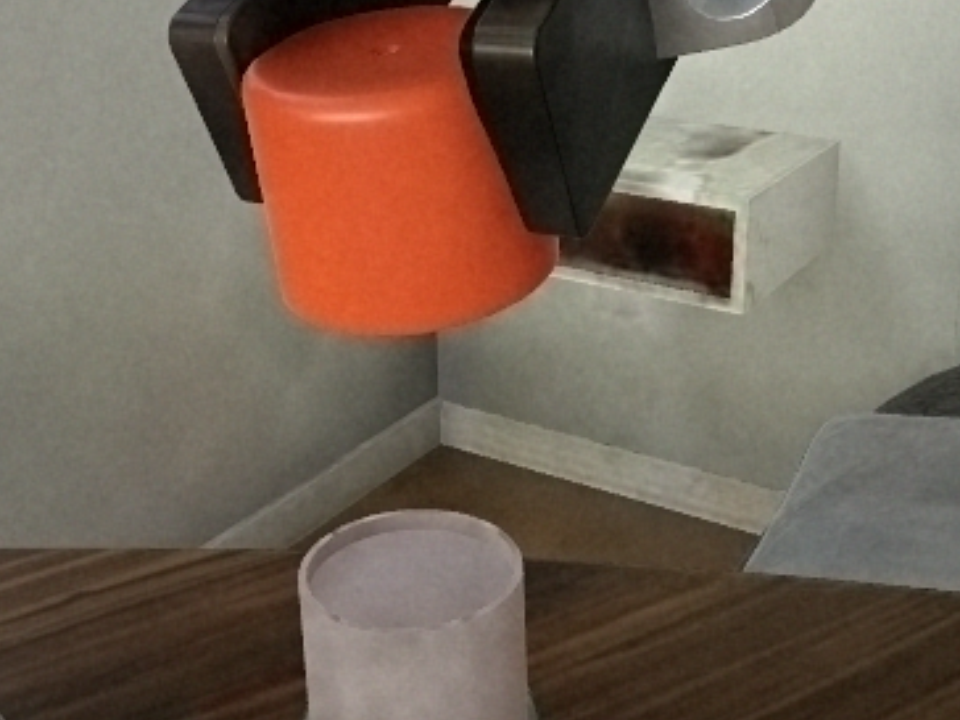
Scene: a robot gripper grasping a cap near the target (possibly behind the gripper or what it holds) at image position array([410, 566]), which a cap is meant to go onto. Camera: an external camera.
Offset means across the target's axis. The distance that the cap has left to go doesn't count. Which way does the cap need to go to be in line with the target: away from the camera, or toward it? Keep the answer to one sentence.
It needs to go away from the camera.
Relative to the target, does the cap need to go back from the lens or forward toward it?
Back from the lens, 3.4 mm.
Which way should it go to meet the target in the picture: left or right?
Left
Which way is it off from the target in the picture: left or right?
Right
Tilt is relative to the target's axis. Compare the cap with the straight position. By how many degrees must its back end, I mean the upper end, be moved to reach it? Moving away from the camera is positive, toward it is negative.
+7°
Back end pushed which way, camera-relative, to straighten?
Away from the camera.
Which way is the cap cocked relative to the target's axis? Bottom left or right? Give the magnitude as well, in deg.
6 deg right
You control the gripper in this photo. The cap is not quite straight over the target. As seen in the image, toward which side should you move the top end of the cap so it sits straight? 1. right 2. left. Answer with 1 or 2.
1
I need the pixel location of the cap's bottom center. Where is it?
(420, 265)
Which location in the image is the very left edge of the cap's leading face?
(282, 286)
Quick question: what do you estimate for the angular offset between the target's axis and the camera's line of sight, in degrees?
58
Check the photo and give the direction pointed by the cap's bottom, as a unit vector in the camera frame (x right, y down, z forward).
[0.13, 0.90, 0.43]
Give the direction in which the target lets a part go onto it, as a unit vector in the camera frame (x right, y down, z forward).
[0.03, 0.95, 0.31]
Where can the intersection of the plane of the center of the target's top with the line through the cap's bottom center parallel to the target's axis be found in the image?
(437, 583)
